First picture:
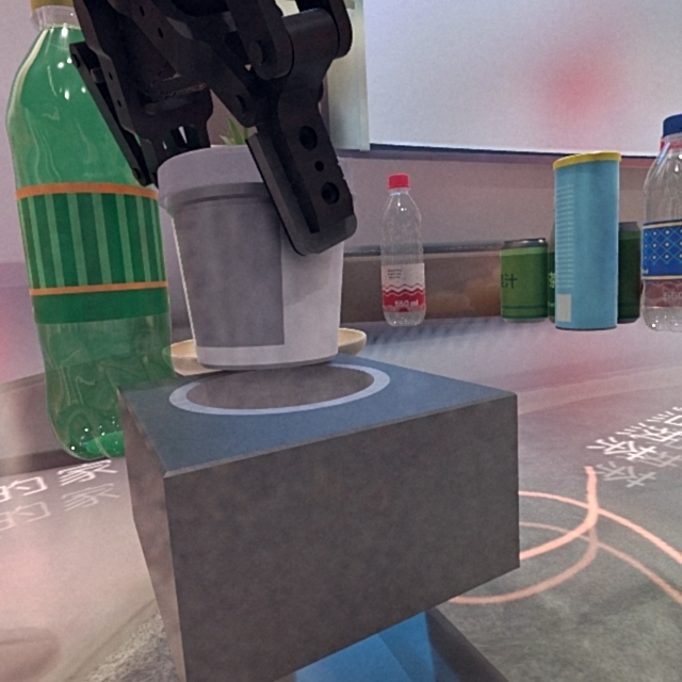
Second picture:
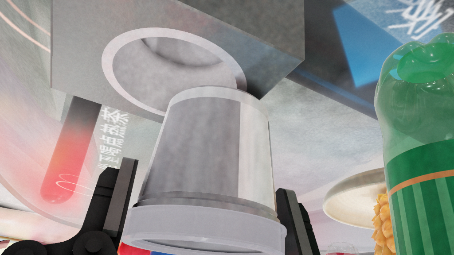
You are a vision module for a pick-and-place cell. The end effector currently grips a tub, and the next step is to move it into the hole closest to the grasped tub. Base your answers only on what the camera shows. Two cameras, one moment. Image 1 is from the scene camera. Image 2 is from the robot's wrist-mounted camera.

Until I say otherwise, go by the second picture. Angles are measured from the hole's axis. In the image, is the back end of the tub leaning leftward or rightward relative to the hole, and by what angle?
Rightward, 1.6°
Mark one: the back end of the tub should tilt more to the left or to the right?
left
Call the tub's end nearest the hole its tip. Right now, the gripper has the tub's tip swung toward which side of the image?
Left
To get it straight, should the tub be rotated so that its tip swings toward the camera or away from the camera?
Away from the camera
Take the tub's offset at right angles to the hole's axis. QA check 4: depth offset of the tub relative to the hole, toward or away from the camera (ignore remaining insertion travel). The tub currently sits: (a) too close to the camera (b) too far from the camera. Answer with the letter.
b
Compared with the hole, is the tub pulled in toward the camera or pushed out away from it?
Pushed out
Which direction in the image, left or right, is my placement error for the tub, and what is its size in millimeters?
Right, 24.1 mm
